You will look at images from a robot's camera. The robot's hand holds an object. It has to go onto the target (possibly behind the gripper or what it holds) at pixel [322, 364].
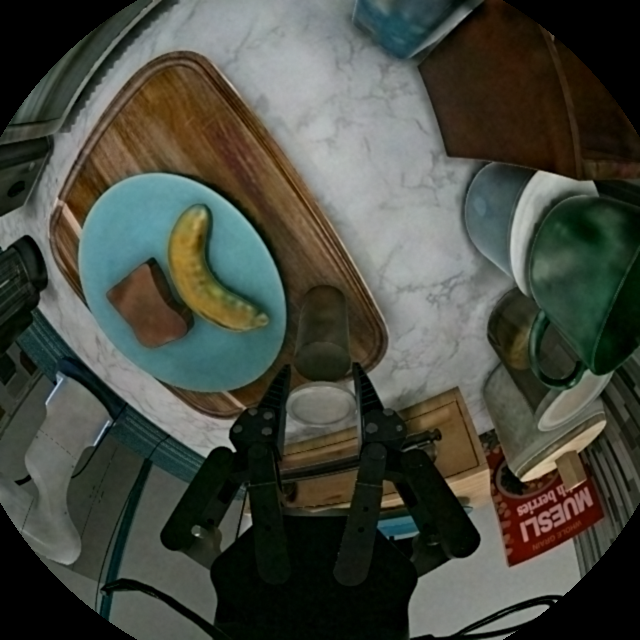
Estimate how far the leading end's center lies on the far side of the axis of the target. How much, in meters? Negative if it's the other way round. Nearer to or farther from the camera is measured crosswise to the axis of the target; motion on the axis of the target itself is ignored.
0.0046
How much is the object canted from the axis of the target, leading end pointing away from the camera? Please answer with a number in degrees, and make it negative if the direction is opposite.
-0.3
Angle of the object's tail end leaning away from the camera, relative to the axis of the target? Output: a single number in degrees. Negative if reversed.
0.3
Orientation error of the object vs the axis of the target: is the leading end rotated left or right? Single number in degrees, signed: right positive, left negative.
-1.2
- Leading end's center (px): (321, 403)
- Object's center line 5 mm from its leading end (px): (321, 410)
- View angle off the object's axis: 53.9°
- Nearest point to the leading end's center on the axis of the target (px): (320, 398)
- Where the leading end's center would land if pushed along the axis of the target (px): (322, 369)
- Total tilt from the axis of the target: 1.2°
